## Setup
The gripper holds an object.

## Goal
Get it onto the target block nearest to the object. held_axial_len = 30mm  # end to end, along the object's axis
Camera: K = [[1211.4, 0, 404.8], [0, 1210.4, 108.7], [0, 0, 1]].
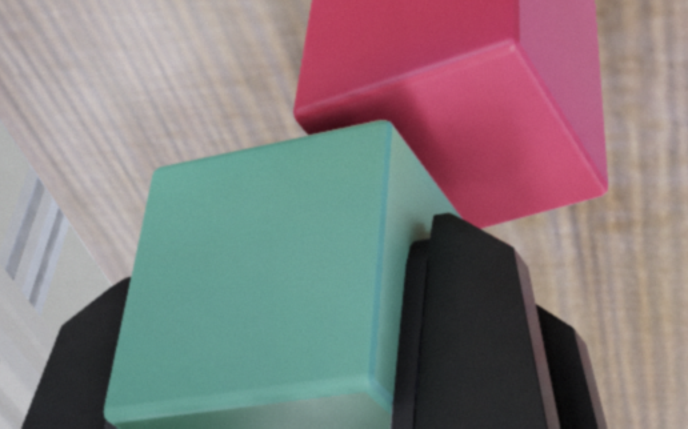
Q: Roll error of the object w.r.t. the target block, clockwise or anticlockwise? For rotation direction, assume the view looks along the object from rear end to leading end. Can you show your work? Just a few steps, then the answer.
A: Across its leading end, its midline runs from (217, 227) to (442, 185)
Matched to the target block, that would run from (223, 232) to (437, 179)
So it's rolled about 5° clockwise
Final answer: clockwise
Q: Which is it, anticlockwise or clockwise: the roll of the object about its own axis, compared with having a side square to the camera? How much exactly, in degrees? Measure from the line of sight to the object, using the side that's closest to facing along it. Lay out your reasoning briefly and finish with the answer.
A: Across its leading end, its midline runs from (217, 227) to (442, 185)
Square to the camera, that would run from (199, 194) to (450, 219)
So it's rolled about 30° anticlockwise
Final answer: anticlockwise, 30°
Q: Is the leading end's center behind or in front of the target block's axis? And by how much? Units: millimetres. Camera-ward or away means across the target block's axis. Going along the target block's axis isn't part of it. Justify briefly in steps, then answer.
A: Leading end at (326, 207), target block at (454, 159)
Gap along the axis ≈ 7.8 mm
Pushed straight on, it lands at (332, 156)
Its miss has a component of 7.6 px away from the viewer
Scale that way ≈ 5.42 px/mm
Offset = 7.6 / 5.42 = 1.4 mm
Final answer: behind, 1.4 mm
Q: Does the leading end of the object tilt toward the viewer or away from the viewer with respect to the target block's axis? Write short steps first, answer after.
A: If it were straight, the object would be seen about 52° from end-on
It's seen about 59° from end-on
Its rear end leans 59 - 52 = 7° away from the viewer, so its leading end points toward the viewer
Final answer: toward
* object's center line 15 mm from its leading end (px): (313, 324)
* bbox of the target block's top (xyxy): [287, 42, 613, 254]
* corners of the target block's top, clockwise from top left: (287, 117), (515, 42), (613, 198), (404, 254)
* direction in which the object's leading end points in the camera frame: [0.05, -0.81, 0.59]
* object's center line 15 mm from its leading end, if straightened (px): (311, 316)
